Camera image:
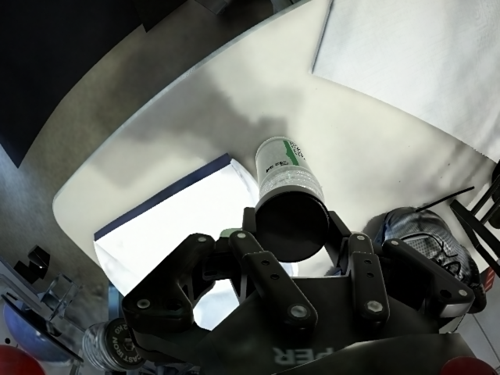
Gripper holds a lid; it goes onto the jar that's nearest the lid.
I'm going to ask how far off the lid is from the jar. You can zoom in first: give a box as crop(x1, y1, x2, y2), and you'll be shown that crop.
crop(220, 140, 380, 300)
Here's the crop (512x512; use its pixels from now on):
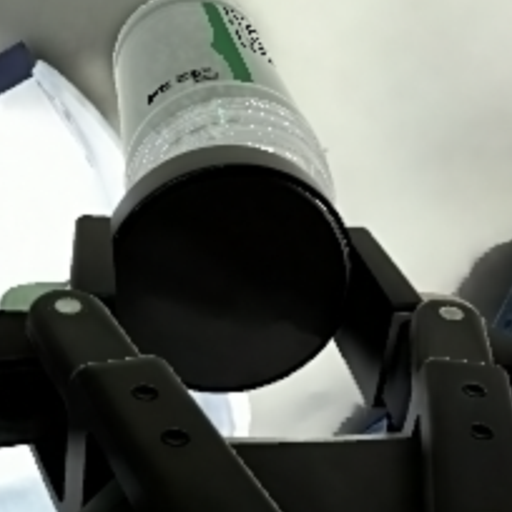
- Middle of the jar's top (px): (240, 231)
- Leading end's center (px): (223, 260)
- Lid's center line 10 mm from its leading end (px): (229, 281)
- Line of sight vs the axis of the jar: 35°
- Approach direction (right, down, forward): [-0.01, -0.47, 0.88]
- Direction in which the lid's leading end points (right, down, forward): [0.02, -0.29, 0.96]
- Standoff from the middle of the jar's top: 9.1 mm
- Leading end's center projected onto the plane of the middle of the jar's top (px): (217, 235)
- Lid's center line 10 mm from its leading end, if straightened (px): (230, 289)
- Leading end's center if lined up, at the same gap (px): (247, 255)

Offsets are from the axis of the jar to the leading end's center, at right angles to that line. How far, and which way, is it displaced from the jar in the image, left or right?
5.1 mm left

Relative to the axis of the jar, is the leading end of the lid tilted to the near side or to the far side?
Far side

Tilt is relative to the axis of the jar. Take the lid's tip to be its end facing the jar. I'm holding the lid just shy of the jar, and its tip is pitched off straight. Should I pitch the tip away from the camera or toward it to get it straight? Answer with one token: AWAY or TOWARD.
TOWARD
